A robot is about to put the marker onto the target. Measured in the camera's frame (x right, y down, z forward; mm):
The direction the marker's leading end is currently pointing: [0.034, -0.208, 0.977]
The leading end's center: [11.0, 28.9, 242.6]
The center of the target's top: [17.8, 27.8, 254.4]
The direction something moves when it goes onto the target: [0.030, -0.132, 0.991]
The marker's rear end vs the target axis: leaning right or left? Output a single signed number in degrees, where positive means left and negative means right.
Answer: 0
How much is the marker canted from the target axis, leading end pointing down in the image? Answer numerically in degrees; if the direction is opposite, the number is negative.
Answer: -4
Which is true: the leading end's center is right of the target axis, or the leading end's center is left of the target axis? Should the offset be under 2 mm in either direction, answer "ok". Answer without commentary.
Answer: left
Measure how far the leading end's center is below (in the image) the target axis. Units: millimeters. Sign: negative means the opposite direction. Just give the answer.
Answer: -0.5
